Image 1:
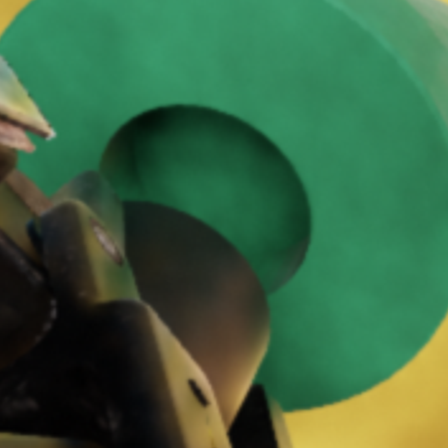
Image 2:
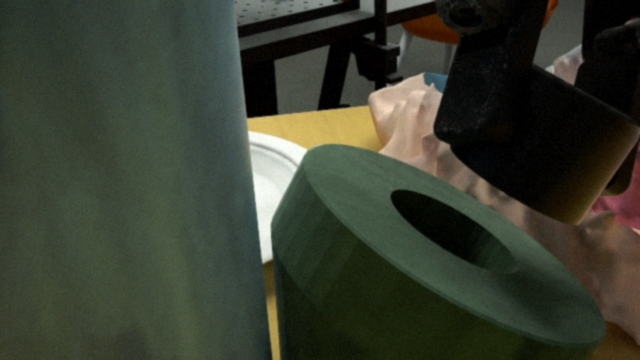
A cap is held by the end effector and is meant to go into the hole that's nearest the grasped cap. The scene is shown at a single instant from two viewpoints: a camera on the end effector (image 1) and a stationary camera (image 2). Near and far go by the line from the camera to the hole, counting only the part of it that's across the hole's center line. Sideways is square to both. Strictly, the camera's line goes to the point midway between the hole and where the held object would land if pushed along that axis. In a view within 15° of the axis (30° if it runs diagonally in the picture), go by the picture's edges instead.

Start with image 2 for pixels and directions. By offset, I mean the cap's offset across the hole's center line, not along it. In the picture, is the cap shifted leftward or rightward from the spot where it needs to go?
It's shifted rightward.
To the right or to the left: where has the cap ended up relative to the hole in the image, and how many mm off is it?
To the right, 6.5 mm
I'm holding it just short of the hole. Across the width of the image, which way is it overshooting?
To the right.
